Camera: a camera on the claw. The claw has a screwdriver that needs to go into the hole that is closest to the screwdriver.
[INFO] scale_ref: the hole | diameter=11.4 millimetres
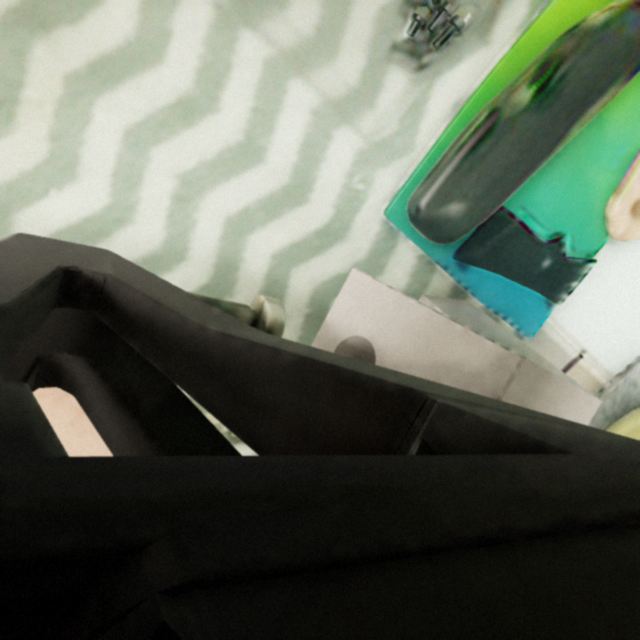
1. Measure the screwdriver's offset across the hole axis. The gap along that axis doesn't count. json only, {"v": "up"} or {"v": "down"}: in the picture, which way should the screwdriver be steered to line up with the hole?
{"v": "down"}

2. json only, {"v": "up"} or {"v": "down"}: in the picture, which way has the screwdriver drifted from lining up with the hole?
{"v": "up"}

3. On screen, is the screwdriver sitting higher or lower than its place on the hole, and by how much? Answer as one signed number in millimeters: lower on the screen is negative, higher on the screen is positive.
+1.6 mm

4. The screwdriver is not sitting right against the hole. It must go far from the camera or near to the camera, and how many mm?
Near to the camera, by 0.8 mm.

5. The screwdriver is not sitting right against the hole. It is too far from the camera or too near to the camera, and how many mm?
Too far from the camera, by 0.8 mm.

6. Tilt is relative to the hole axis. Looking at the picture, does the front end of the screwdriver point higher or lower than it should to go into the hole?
higher

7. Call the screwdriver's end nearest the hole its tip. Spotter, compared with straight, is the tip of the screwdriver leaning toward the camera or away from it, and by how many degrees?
Toward the camera, 19°

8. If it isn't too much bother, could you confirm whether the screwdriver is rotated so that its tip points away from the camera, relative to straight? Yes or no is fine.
No
